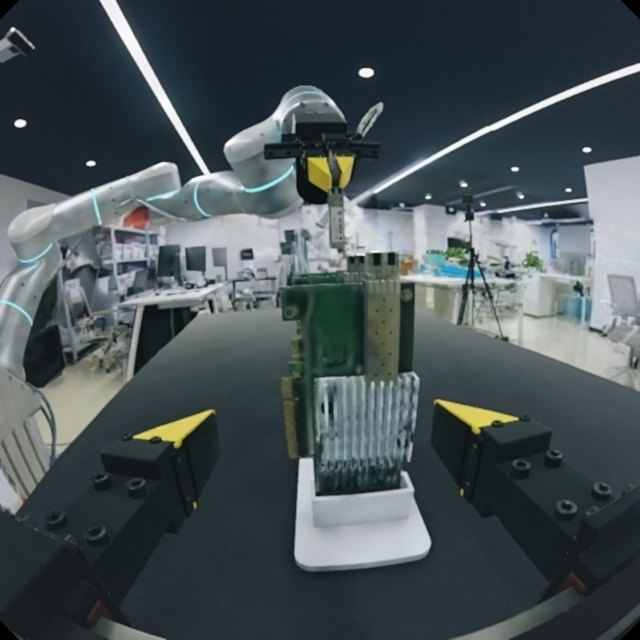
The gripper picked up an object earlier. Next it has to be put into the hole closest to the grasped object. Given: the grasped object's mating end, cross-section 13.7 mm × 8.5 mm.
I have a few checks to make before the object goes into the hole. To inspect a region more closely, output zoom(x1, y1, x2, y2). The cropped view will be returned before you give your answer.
zoom(300, 200, 400, 300)
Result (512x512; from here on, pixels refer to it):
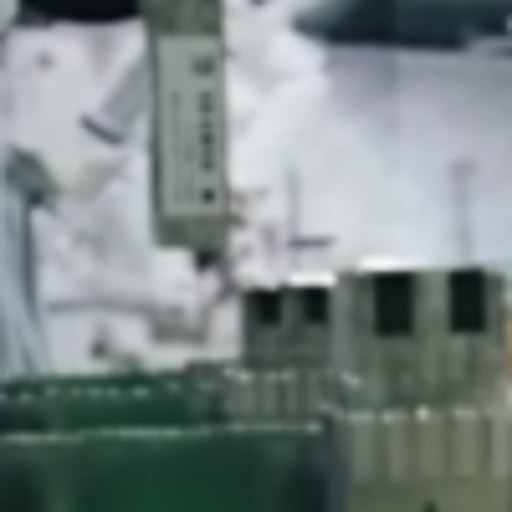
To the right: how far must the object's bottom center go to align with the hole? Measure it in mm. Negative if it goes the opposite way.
6.1
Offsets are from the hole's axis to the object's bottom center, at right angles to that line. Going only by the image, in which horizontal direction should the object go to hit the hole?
Rightward
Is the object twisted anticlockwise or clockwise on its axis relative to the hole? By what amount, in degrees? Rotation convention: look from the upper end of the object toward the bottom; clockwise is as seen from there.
Can't tell exactly from this view: probably between 7° clockwise and 25° anticlockwise. A closer look or another angle would help.
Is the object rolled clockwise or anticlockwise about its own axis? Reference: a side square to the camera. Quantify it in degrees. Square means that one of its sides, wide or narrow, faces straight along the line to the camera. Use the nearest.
Can't tell exactly from this view: probably between 5° anticlockwise and 37° anticlockwise. A closer look or another angle would help.
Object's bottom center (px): (189, 249)
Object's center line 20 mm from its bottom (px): (186, 139)
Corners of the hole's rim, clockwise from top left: (187, 357), (261, 355), (268, 356), (191, 359)
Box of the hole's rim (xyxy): [187, 355, 268, 359]
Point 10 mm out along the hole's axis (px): (225, 303)
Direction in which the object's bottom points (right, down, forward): [0.03, 0.97, 0.25]
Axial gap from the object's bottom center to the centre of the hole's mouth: 19.9 mm
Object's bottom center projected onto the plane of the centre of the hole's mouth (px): (193, 359)
